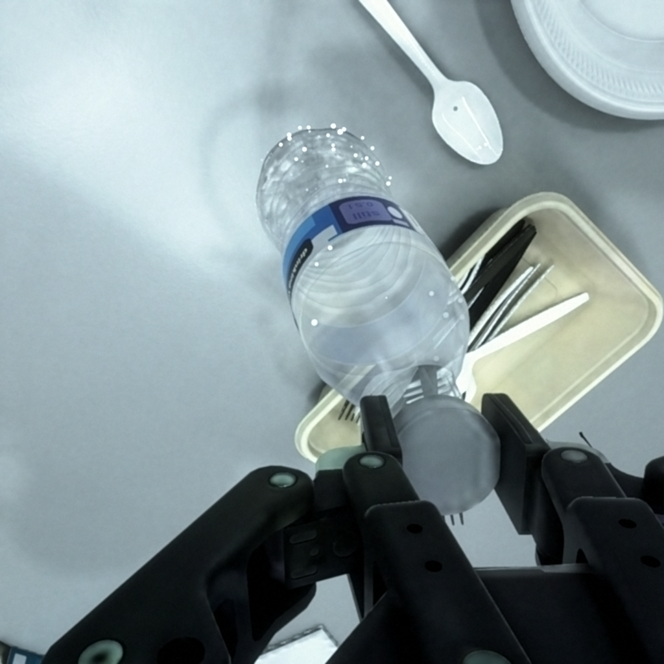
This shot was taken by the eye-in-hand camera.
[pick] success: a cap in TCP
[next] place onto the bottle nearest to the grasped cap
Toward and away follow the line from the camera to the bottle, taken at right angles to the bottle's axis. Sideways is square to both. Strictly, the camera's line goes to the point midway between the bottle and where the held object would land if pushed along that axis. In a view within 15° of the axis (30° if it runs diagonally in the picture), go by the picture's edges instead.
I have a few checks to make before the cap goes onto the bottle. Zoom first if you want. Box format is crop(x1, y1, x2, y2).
crop(330, 330, 540, 540)
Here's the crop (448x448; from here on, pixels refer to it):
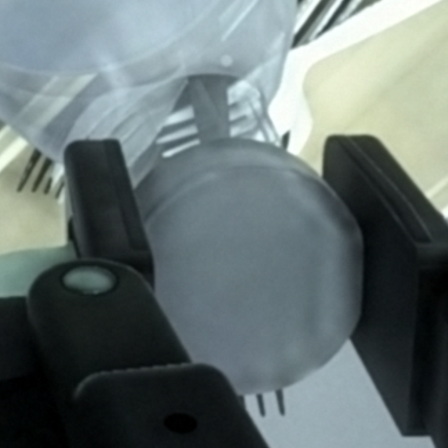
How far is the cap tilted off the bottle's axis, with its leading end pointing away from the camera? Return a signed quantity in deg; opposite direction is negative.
26
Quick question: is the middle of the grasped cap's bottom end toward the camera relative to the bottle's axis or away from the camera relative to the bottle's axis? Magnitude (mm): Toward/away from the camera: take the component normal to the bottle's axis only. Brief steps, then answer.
Leading end at [227, 246], bottle at [210, 181]
Gap along the axis ≈ 16.3 mm
Pushed straight on, it lands at [187, 162]
Its miss has a component of 26.7 px toward the camera
Scale that way ≈ 5.02 px/mm
Offset = 26.7 / 5.02 = 5.3 mm
Answer: toward, 5.3 mm
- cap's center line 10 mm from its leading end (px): [244, 277]
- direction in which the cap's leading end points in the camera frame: [-0.02, -0.18, 0.98]
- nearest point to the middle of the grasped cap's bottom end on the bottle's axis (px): [251, 265]
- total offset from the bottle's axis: 5.6 mm
